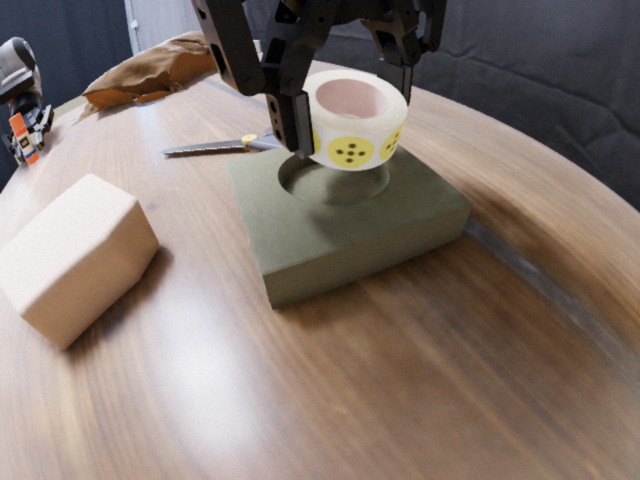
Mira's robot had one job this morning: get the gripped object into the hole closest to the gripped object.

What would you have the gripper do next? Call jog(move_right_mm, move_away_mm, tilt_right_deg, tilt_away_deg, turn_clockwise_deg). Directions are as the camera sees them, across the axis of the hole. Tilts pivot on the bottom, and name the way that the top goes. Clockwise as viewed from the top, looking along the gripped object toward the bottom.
jog(-7.1, -16.3, -5, 18, 0)
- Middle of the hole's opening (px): (333, 170)
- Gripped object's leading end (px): (346, 132)
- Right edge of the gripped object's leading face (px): (395, 138)
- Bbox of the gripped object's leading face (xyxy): [294, 103, 396, 171]
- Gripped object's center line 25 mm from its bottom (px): (351, 100)
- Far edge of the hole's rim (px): (334, 146)
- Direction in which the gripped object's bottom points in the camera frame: [-0.05, 0.45, 0.89]
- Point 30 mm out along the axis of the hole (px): (333, 124)
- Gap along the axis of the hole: 18.0 mm
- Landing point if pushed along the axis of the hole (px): (345, 158)
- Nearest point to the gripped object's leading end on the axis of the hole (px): (333, 143)
